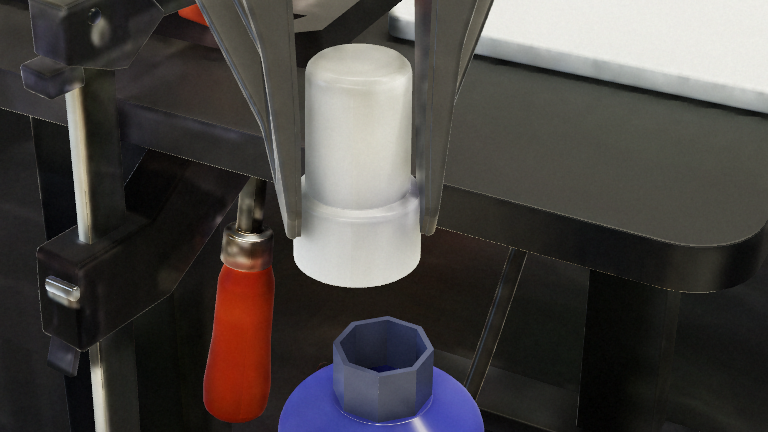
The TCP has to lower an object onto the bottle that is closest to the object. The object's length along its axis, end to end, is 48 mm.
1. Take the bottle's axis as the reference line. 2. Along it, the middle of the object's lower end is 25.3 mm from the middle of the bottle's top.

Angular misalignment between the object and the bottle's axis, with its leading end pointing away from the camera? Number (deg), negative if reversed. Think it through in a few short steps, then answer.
If it were straight, the object would be seen about 56° from end-on
It's seen about 60° from end-on
Its top leans 60 - 56 = 4° away from the camera, so its leading end points toward the camera
Answer: -4
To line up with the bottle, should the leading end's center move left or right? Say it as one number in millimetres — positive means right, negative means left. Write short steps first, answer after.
Leading end at [357, 255], bottle at [383, 345]
Gap along the axis ≈ 25.3 mm
Pushed straight on, it lands at [356, 344]
Its miss has a component of 26.9 px left
Scale that way ≈ 4.25 px/mm
Offset = 26.9 / 4.25 = 6.3 mm
Answer: 6.3
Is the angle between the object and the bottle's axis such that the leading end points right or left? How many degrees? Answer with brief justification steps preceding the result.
Leading end at [357, 255]
30 mm back along its center line: [357, 136]
If it were straight, that would be at [358, 140]
The difference has a component of 1.1 px left
At about 4.6 px/mm, that's 1.1 / 4.6 = 0.2 mm
Its top leans asin(0.2 / 30) = 0° that way
Answer: 0 degrees
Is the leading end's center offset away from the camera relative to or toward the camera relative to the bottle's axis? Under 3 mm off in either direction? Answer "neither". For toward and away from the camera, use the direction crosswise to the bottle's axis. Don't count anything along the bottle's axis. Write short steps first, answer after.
Leading end at [357, 255], bottle at [383, 345]
Gap along the axis ≈ 25.3 mm
Pushed straight on, it lands at [356, 344]
Its miss has a component of 0.2 px away from the camera
Scale that way ≈ 2.57 px/mm
Offset = 0.2 / 2.57 = 0.1 mm
Answer: neither
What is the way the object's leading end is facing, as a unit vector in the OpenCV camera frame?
[-0.01, 0.88, 0.48]
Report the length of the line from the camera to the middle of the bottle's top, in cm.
37.2 cm
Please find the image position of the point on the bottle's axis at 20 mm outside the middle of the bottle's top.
[384, 275]
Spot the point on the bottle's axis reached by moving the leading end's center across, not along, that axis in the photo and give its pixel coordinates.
[384, 256]
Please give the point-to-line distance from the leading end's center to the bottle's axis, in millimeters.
6.3 mm
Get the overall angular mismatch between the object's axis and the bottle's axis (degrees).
4 degrees
